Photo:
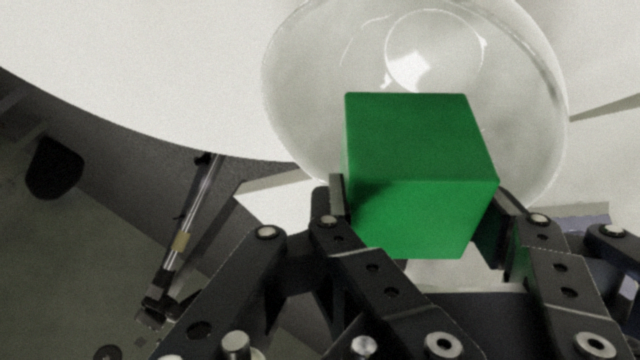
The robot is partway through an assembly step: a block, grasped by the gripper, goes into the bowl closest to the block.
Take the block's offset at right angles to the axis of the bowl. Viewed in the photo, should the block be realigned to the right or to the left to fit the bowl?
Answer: Left
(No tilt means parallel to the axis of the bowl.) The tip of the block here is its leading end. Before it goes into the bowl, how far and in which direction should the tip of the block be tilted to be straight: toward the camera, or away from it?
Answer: 10° toward the camera
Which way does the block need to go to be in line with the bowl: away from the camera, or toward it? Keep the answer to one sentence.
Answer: It needs to go away from the camera.
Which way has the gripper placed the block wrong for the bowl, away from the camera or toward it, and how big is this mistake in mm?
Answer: Toward the camera, 16.2 mm.
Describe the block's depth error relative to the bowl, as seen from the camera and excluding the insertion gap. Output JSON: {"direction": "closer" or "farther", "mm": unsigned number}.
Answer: {"direction": "closer", "mm": 16.2}
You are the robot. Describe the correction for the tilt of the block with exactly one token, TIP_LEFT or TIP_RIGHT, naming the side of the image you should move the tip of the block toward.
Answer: TIP_RIGHT
